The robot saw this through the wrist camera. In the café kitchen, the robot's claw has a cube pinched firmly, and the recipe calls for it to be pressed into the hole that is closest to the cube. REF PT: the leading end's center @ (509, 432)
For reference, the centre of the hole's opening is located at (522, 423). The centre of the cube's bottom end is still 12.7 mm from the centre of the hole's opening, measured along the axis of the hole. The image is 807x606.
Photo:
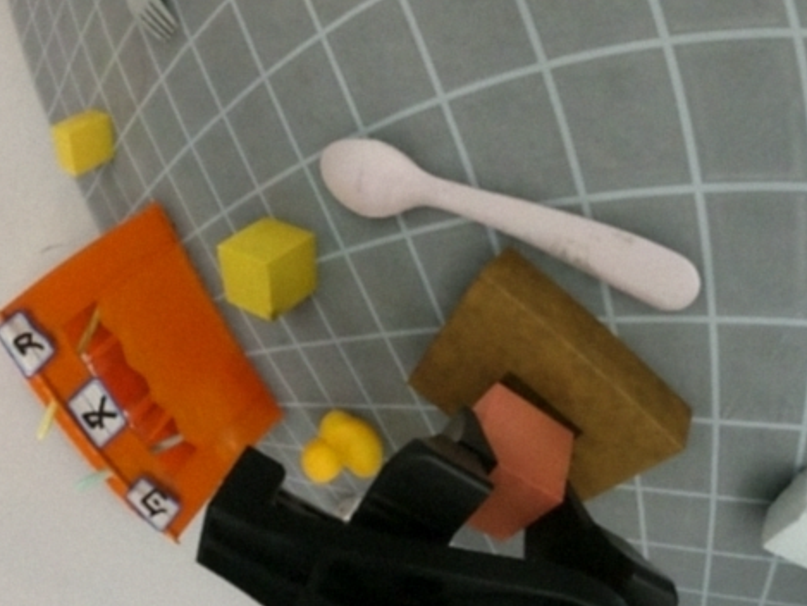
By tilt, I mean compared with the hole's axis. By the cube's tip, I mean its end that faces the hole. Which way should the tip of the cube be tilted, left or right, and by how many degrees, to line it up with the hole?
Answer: Right, 12 degrees
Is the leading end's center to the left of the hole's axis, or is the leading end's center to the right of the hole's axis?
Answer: Left
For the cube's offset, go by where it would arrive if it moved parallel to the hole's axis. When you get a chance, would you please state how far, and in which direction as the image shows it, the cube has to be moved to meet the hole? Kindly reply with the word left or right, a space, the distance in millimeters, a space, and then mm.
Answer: right 2.6 mm
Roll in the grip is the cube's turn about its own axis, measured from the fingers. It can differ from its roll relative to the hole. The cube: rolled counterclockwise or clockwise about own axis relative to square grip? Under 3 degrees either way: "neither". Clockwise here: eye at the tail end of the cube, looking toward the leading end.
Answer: neither
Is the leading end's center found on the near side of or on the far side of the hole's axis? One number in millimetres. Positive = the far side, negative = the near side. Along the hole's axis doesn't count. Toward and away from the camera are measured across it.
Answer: -5.6
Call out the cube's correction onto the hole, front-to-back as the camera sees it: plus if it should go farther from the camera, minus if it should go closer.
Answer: +5.6 mm
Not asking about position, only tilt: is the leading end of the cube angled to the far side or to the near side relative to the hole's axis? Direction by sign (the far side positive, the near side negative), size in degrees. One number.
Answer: +8
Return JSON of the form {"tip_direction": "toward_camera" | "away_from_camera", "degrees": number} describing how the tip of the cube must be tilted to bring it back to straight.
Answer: {"tip_direction": "toward_camera", "degrees": 8}
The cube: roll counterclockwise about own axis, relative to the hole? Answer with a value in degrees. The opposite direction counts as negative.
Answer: -2
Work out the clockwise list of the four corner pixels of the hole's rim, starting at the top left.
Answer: (509, 369), (584, 432), (533, 467), (466, 414)
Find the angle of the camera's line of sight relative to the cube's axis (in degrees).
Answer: 44 degrees
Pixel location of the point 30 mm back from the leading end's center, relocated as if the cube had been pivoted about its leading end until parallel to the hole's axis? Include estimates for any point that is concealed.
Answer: (475, 489)
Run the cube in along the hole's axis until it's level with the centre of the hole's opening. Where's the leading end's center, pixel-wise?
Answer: (521, 412)
